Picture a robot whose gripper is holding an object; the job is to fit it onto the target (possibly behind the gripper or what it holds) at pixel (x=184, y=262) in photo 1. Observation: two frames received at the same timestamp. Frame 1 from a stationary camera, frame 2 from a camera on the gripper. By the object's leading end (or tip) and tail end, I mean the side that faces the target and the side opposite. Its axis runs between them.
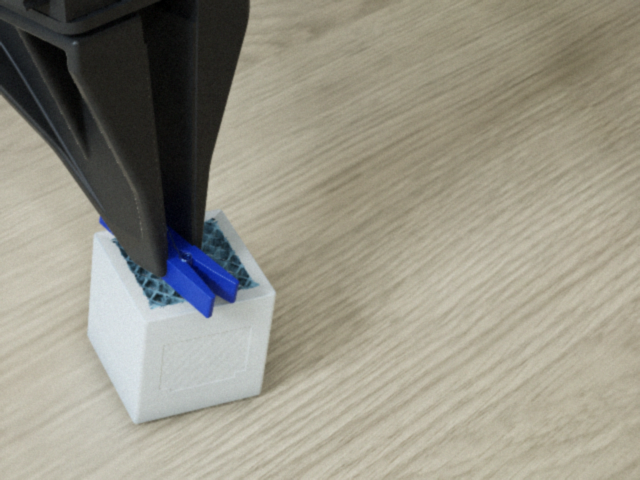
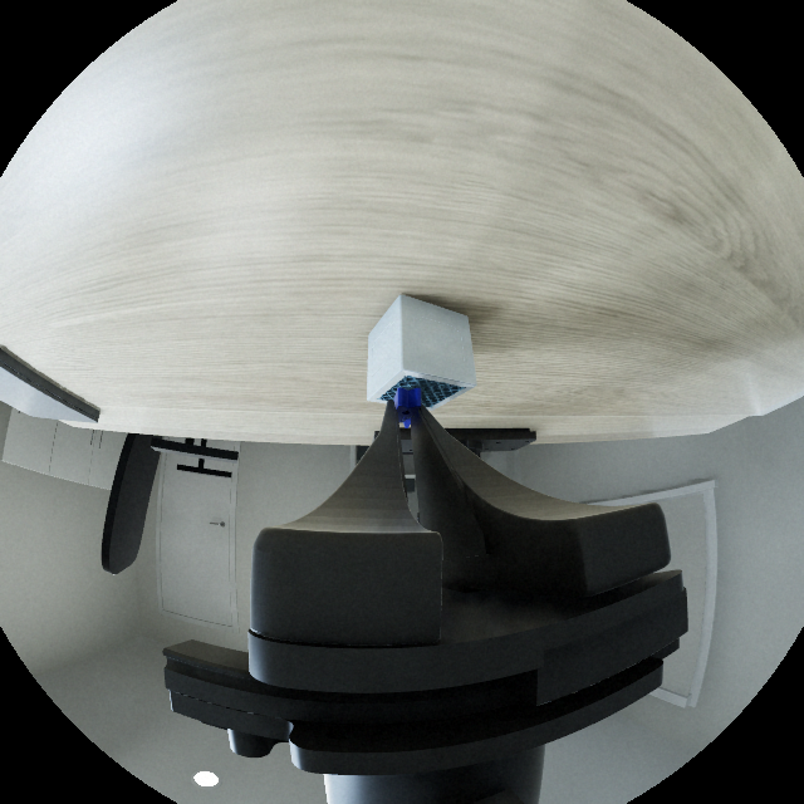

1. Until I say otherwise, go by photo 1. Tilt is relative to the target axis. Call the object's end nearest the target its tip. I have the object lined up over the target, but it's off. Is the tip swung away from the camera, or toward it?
Away from the camera.
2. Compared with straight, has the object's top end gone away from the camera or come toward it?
Toward
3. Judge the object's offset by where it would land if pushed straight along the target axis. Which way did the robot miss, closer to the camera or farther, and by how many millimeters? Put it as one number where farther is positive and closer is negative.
-6.3 mm
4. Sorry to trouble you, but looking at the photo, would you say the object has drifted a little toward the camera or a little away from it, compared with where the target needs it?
toward
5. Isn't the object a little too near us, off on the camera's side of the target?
Yes
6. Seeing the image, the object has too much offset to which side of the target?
The left
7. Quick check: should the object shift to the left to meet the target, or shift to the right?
It should shift to the right.
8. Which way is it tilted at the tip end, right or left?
left
